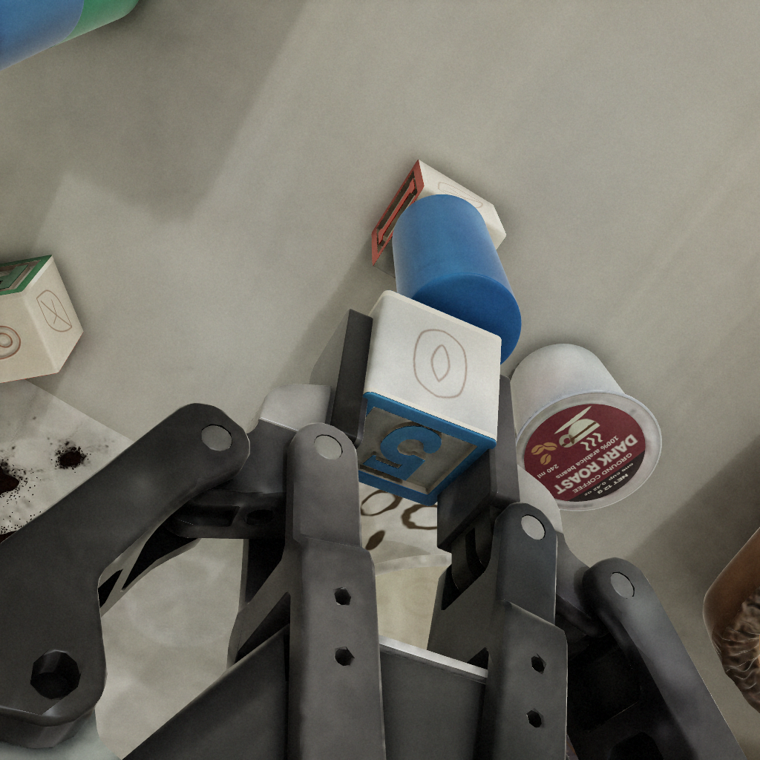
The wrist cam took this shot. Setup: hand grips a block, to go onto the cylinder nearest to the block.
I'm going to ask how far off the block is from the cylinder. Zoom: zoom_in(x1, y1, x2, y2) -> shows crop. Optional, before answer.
zoom_in(220, 210, 630, 620)
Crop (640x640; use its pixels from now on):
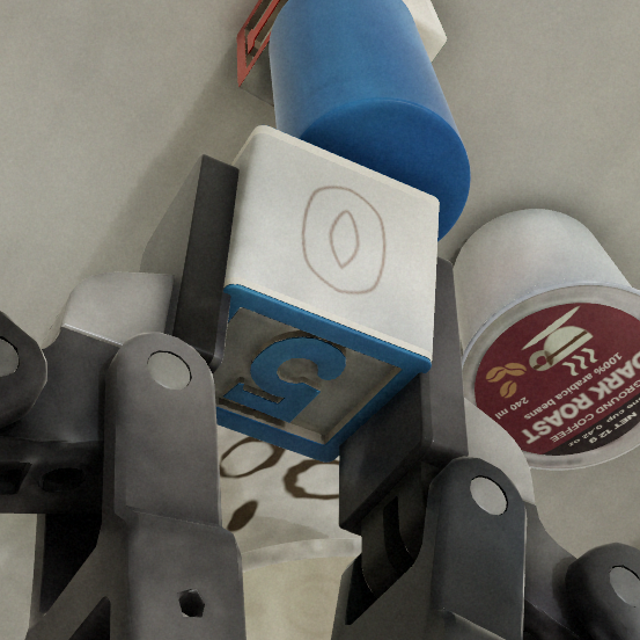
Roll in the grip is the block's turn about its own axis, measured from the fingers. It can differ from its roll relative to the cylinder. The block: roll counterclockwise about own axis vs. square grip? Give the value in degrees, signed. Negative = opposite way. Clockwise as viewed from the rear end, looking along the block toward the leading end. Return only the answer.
+1
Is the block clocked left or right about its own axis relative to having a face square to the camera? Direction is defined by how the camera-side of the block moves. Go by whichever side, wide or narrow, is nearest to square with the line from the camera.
Right
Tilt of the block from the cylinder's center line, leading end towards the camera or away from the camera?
Towards
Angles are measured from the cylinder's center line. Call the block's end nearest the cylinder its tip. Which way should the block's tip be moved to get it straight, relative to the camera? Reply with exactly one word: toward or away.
away
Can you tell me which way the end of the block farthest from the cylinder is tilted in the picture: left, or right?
Left
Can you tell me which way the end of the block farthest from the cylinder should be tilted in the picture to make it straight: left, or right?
Right
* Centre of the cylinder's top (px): [377, 185]
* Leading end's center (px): [305, 222]
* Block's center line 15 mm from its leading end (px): [294, 300]
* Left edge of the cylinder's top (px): [283, 203]
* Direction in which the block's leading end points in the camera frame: [0.13, -0.75, 0.64]
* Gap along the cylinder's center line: 8.7 mm
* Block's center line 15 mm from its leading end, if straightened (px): [312, 274]
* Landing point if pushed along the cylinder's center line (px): [302, 195]
